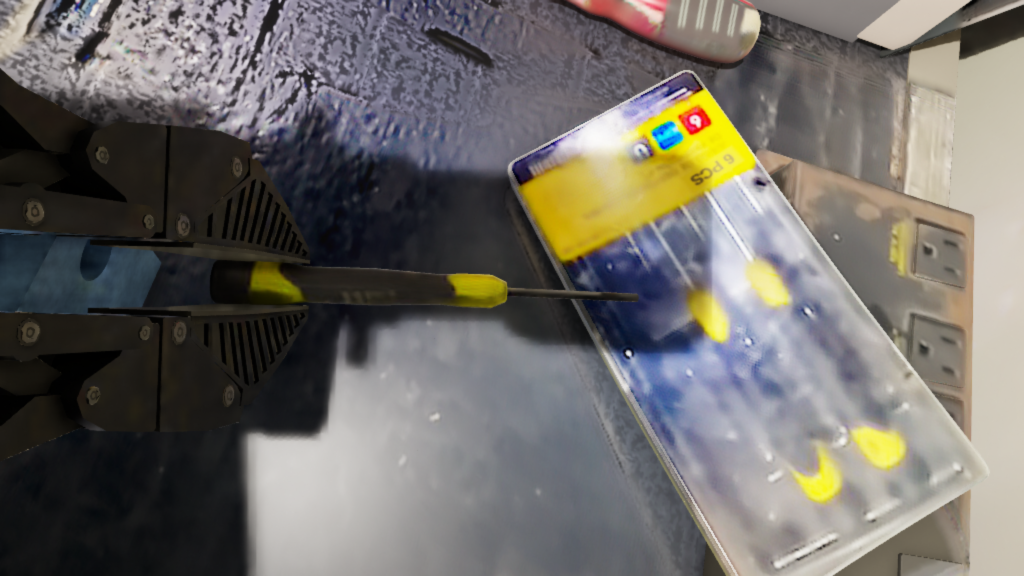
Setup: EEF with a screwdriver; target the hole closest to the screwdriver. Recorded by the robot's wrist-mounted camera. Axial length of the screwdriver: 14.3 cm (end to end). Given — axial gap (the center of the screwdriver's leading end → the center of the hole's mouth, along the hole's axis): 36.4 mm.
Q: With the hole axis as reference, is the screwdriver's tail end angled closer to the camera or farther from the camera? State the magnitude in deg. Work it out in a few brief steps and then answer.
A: If it were straight, the screwdriver would be seen about 74° from end-on
It's seen about 73° from end-on
Its tail end leans 74 - 73 = 1° closer to the camera, so its leading end points farther from the camera
Final answer: closer, 1°

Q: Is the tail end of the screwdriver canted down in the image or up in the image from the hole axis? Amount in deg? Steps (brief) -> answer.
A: Leading end at (216,281)
50 mm back along its center line: (373,287)
If it were straight, that would be at (369,318)
The difference has a component of 30.9 px up in the image
At about 2.97 px/mm, that's 30.9 / 2.97 = 10.4 mm
Its tail end leans asin(10.4 / 50) = 12° that way, so its leading end points down in the image
Final answer: up, 12°
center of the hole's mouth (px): (96,253)
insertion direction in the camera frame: [-0.96, -0.25, -0.16]
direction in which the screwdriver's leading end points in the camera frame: [-0.99, -0.04, -0.16]
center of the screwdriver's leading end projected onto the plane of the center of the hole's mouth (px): (96,252)
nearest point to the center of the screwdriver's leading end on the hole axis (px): (215,282)
